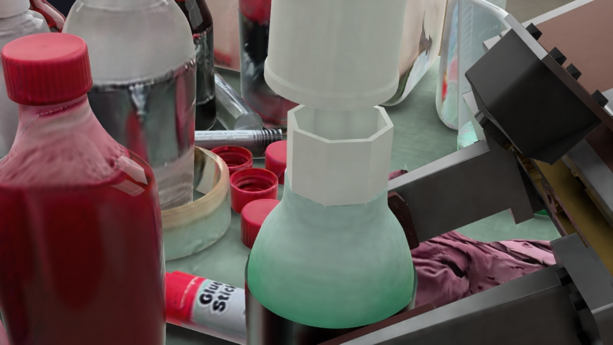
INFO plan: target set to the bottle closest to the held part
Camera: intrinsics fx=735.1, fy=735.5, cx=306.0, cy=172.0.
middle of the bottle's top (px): x=340, y=118
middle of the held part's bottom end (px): x=330, y=83
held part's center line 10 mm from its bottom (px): x=334, y=43
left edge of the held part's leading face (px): x=263, y=77
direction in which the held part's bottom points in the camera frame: [-0.08, 0.85, 0.53]
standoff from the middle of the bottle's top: 0.9 cm
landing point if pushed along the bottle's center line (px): x=328, y=118
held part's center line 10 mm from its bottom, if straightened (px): x=332, y=42
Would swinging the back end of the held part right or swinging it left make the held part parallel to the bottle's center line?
left
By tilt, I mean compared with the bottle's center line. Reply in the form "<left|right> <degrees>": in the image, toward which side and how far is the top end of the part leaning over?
right 3
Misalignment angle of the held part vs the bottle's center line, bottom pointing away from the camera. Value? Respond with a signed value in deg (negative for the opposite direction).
1
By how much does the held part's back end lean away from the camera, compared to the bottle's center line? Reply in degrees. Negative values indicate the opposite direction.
-1
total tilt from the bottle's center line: 3°
